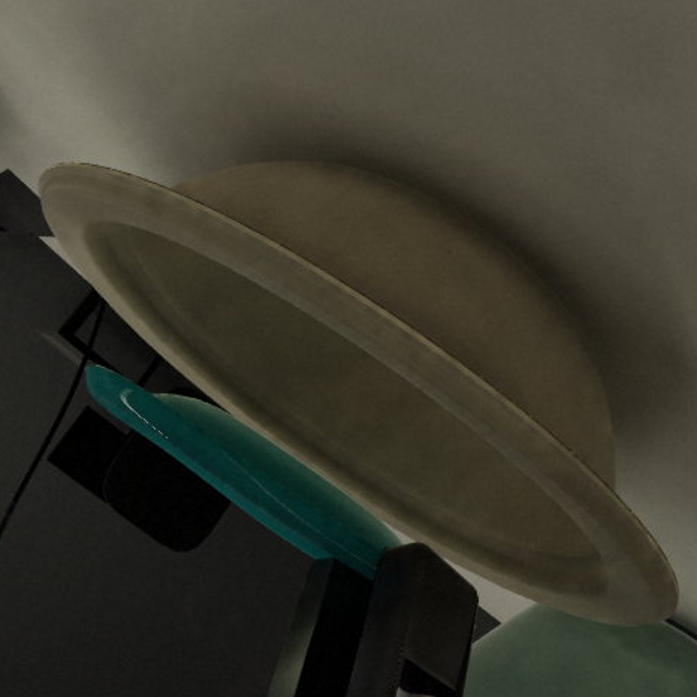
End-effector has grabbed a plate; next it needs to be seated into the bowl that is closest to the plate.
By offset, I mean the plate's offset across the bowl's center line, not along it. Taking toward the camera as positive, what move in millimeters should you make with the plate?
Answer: 8 mm
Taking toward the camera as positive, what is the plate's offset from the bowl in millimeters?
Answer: -8 mm
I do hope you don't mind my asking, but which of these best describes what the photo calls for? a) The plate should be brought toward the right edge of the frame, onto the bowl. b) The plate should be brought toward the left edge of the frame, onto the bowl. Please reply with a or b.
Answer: b
